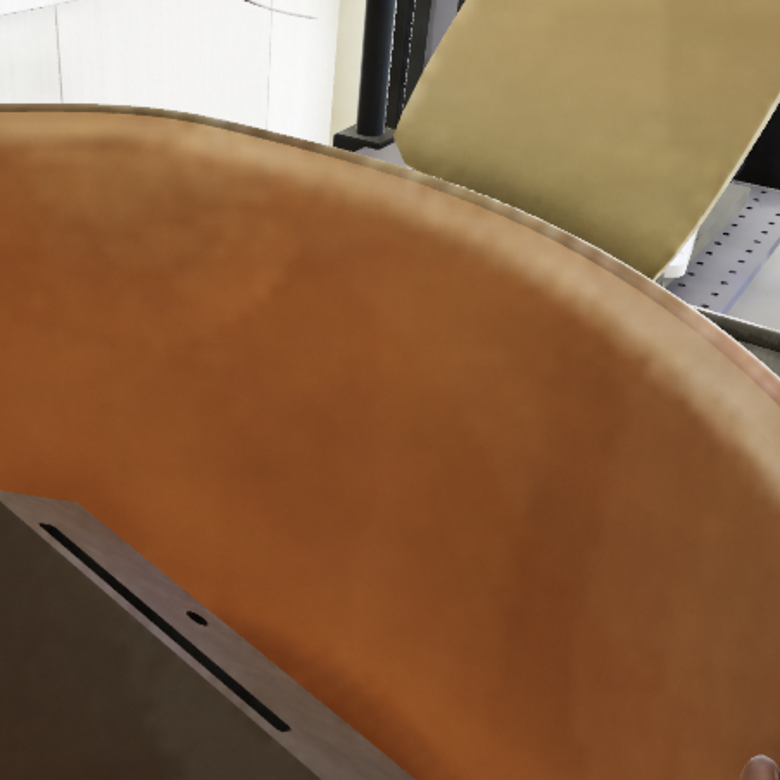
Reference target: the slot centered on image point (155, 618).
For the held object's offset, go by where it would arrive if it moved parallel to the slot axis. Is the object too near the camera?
No
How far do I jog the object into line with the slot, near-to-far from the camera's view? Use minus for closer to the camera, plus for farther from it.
-22 mm
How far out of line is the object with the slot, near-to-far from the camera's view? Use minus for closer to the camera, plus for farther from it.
+22 mm
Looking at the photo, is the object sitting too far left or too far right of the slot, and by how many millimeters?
Too far right, 15 mm
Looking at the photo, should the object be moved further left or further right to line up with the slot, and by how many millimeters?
Further left, 15 mm
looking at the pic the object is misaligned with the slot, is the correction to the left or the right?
to the left
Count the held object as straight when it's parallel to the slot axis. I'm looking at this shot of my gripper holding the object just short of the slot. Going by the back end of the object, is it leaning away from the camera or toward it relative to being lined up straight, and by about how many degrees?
Toward the camera, 11°
